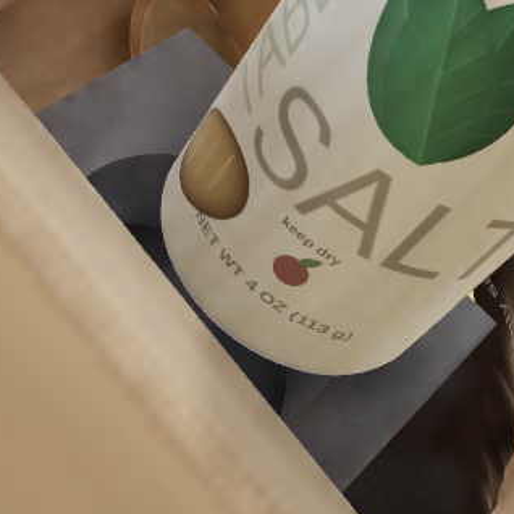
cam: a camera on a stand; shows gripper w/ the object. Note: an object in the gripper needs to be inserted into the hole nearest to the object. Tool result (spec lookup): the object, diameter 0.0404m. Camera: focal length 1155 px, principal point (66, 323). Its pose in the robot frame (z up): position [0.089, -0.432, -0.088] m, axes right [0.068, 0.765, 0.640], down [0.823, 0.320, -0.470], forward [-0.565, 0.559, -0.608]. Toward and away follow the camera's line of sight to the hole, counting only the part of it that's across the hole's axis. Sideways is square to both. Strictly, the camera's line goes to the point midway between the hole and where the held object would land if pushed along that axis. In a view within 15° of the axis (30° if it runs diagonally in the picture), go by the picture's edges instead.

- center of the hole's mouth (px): (203, 280)
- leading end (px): (288, 253)
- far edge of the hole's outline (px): (274, 197)
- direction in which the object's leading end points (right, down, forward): [-0.33, 0.52, 0.79]
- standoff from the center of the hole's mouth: 9 mm
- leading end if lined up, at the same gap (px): (232, 244)
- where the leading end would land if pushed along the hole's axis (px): (258, 288)
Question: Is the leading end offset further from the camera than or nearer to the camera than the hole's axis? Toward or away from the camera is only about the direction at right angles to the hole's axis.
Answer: further
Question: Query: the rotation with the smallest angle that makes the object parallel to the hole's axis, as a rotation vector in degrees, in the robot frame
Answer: [1, 1, 0]
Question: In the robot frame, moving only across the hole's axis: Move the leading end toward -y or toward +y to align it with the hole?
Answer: -y
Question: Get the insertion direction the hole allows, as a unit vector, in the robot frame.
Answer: [-0.06, 0.36, -0.93]
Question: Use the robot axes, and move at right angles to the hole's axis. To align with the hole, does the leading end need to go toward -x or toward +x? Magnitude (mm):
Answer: 0 mm
